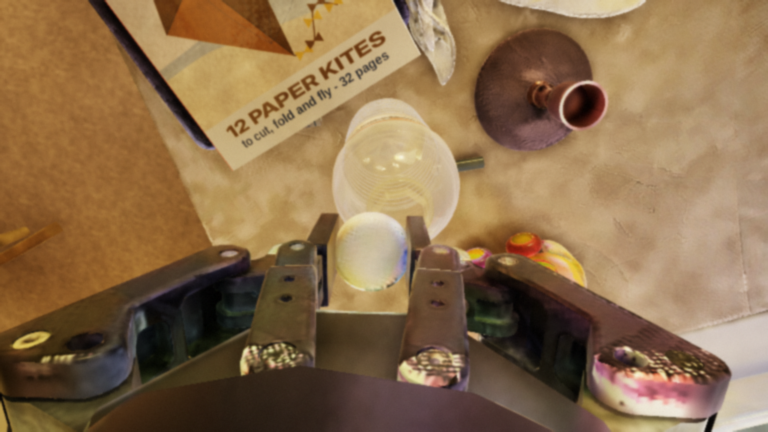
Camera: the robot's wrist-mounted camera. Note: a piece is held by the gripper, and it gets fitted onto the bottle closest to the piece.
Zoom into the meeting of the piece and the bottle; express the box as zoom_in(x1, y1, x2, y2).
zoom_in(300, 120, 500, 320)
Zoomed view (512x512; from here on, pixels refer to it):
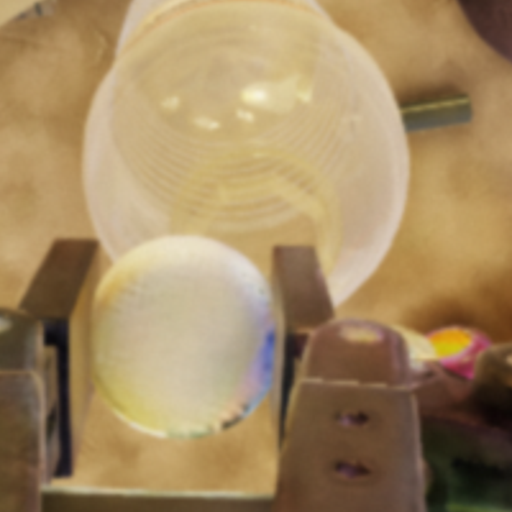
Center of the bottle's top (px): (260, 255)
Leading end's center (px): (184, 327)
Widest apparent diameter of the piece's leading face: 190 px
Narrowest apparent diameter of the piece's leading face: 181 px
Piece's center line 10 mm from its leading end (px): (182, 348)
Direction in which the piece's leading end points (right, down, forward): [0.00, -0.23, 0.97]
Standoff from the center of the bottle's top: 10.9 mm
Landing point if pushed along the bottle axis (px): (184, 298)

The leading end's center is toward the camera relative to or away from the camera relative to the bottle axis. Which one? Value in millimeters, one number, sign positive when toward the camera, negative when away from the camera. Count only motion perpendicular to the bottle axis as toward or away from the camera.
-6.3

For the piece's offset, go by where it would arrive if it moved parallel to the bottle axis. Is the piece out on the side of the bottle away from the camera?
Yes

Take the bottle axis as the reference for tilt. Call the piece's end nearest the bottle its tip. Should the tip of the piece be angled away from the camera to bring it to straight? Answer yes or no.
no

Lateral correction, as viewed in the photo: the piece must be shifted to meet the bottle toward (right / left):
Right
